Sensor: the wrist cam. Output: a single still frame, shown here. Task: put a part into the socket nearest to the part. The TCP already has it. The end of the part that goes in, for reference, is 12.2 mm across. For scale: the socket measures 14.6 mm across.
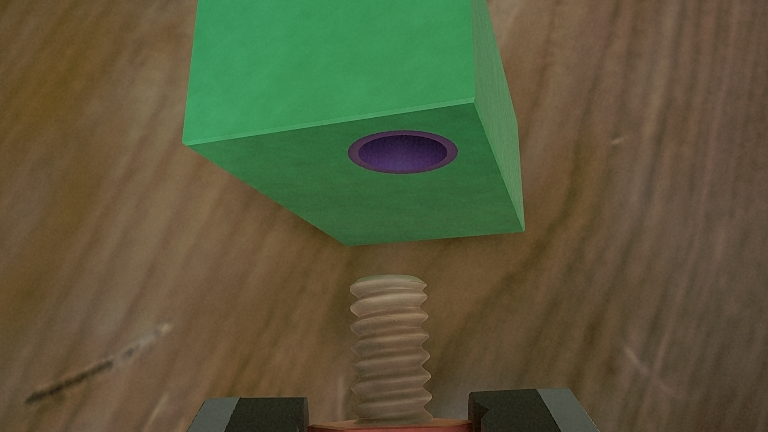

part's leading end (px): (388, 280)
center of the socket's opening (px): (402, 154)
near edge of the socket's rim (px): (403, 135)
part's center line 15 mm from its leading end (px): (390, 377)
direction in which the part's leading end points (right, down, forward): [-0.02, -0.96, 0.28]
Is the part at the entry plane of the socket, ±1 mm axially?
no
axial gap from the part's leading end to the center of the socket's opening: 20.4 mm
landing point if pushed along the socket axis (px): (388, 161)
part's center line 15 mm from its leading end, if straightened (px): (388, 377)
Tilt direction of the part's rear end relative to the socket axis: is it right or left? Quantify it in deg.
right, 2 deg
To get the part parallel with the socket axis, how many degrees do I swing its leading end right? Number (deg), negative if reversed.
2
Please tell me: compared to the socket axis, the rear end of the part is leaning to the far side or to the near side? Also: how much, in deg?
far side, 1 deg
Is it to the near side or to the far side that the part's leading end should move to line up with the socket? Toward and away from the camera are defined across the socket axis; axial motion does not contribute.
near side
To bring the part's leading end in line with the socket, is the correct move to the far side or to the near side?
near side
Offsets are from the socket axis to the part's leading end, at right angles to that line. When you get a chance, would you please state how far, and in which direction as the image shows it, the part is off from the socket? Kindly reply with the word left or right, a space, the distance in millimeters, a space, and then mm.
left 2.4 mm
